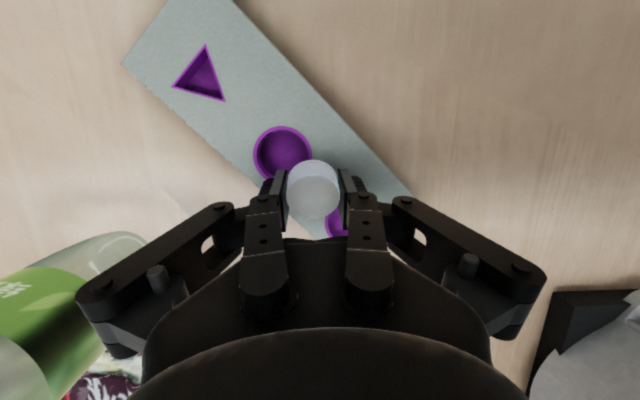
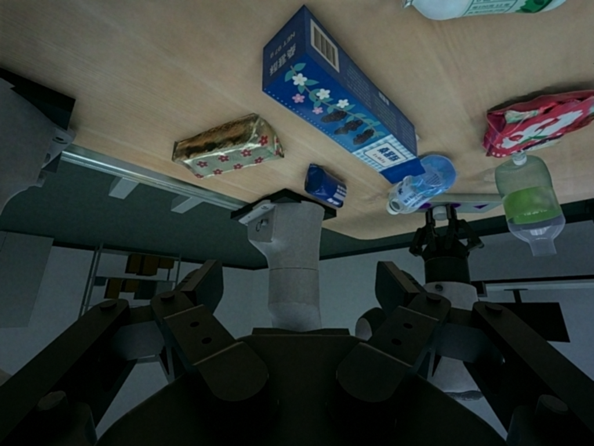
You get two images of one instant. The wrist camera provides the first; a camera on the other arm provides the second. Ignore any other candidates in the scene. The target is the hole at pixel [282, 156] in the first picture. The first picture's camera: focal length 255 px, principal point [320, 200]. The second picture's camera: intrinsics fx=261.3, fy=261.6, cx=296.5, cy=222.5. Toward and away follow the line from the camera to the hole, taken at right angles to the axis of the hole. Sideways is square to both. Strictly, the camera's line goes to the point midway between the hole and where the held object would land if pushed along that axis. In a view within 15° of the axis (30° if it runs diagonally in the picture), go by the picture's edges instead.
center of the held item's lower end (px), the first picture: [312, 182]
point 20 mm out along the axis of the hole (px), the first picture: [278, 160]
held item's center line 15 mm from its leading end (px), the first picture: [313, 195]
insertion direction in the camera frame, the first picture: [-0.04, -0.27, 0.96]
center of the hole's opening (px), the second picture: [451, 206]
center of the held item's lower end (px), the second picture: [440, 210]
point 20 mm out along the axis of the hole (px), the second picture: [453, 214]
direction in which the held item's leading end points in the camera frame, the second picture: [0.24, -0.83, 0.51]
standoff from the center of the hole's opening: 0.0088 m
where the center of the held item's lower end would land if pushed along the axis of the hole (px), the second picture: [439, 206]
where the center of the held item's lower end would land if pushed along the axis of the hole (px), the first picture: [312, 179]

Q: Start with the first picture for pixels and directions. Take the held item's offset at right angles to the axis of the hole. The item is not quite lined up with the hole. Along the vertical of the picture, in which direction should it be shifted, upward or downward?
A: Upward

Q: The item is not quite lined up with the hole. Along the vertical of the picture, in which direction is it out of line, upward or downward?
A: Downward

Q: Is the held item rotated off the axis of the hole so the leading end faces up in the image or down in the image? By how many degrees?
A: up, 19°

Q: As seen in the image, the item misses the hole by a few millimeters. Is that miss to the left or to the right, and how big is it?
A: To the right, 18.6 mm

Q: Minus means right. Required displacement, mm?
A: 18.6 mm
